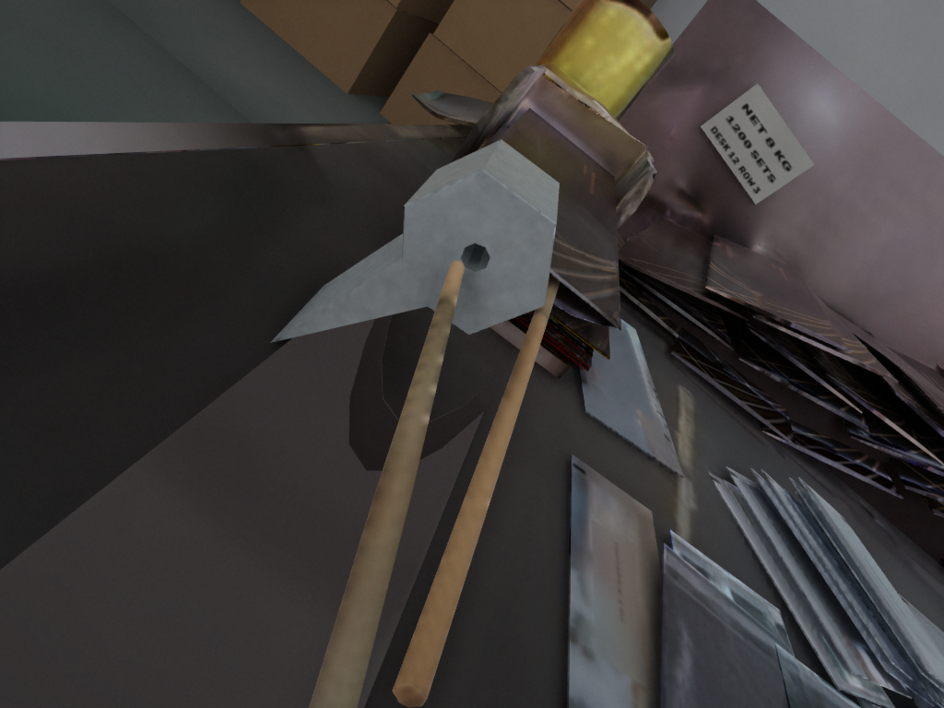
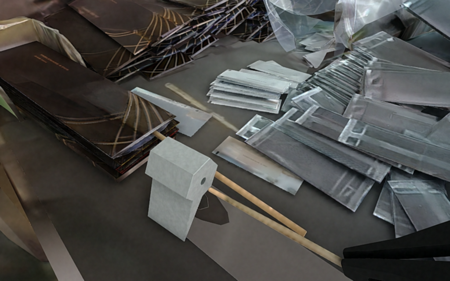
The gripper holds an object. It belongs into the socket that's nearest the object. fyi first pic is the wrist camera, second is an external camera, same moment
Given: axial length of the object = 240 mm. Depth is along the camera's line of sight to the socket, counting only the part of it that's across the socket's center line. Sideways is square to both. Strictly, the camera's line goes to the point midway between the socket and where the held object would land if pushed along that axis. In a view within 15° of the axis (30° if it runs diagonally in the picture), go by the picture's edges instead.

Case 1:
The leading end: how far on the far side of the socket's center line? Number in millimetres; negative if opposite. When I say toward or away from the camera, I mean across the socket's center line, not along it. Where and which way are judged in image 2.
-0.4
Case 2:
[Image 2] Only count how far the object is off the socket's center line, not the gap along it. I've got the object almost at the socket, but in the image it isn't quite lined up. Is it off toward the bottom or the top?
bottom
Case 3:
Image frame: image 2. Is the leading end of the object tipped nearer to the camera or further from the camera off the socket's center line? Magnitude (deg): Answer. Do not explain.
nearer, 13°
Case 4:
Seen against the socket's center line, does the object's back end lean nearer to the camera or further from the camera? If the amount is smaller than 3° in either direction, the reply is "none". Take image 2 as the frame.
further
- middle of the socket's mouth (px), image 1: (475, 257)
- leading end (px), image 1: (457, 264)
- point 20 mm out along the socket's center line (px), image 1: (462, 290)
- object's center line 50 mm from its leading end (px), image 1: (408, 439)
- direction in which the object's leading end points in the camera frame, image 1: [0.13, -0.63, 0.77]
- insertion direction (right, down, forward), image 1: [0.13, -0.44, 0.89]
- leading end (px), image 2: (208, 188)
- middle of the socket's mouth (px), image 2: (203, 181)
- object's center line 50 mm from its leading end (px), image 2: (272, 224)
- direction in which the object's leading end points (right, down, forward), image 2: [-0.87, -0.45, 0.18]
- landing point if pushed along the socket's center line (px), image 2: (201, 184)
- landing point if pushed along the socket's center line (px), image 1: (462, 254)
